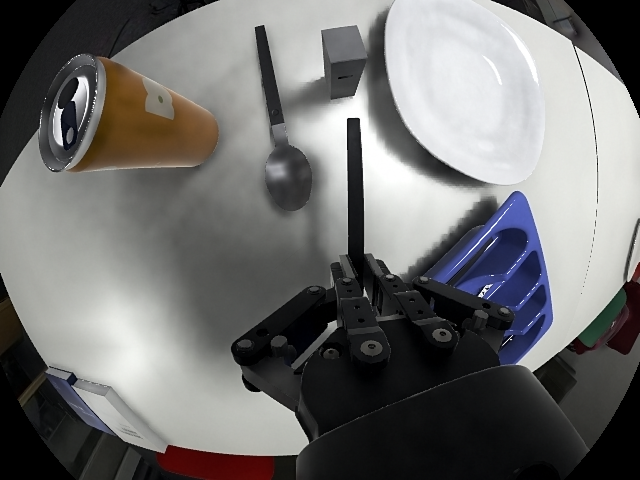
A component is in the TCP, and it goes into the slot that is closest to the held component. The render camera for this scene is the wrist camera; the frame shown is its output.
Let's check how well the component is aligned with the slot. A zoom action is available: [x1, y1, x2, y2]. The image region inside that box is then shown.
[320, 60, 430, 170]
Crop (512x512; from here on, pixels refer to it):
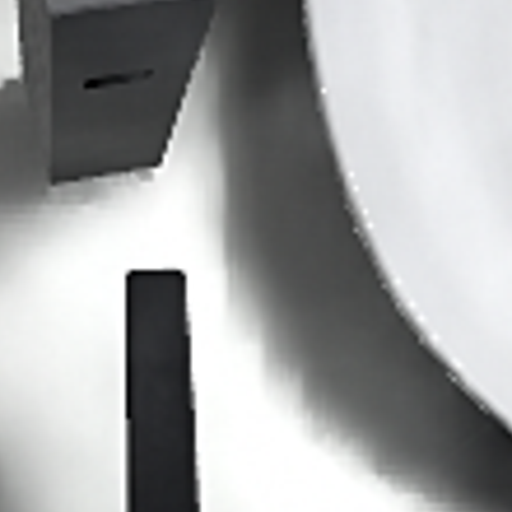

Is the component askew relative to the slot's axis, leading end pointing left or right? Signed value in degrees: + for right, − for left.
10

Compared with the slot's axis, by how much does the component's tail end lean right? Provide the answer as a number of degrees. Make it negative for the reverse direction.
-10

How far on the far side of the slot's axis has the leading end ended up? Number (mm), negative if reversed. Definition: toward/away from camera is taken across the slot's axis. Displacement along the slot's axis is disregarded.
-6.7

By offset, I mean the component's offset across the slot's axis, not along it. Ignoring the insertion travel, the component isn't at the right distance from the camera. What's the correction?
Move it farther from the camera.

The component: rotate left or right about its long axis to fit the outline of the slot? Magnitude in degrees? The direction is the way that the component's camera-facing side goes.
Hard to tell from this view: somewhere between 15° left and 20° right. A closer look or another angle would help.

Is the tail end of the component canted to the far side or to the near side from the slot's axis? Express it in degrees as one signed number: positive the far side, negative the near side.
-4

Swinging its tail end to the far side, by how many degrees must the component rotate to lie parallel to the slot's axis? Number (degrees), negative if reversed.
4

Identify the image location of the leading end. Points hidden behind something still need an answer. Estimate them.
[154, 269]

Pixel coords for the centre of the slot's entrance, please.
[117, 79]

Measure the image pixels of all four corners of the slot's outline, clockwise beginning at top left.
[84, 79], [152, 68], [150, 79], [83, 89]

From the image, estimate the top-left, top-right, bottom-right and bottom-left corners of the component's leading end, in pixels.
[123, 268], [184, 265], [185, 270], [126, 272]

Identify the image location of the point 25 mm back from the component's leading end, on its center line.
[161, 440]

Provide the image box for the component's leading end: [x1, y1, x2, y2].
[123, 265, 185, 272]

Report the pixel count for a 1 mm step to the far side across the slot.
2.2

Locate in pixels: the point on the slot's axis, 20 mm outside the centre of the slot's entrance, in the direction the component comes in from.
[148, 197]

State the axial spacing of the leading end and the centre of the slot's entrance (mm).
32.4 mm

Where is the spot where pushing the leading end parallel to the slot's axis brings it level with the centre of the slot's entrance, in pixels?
[103, 66]

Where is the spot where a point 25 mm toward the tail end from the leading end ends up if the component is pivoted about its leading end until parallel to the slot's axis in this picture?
[192, 438]

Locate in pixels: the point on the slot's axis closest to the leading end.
[167, 275]
